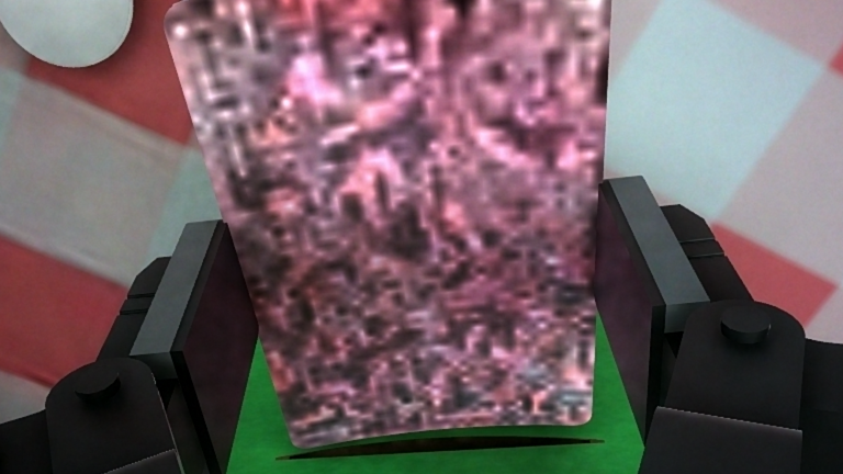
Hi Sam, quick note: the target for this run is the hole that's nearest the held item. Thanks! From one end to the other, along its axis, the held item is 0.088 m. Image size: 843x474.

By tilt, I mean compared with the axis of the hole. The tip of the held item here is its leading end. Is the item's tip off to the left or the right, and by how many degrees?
The right, 3°
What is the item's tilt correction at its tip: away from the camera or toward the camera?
The tip needs 13° toward the camera.
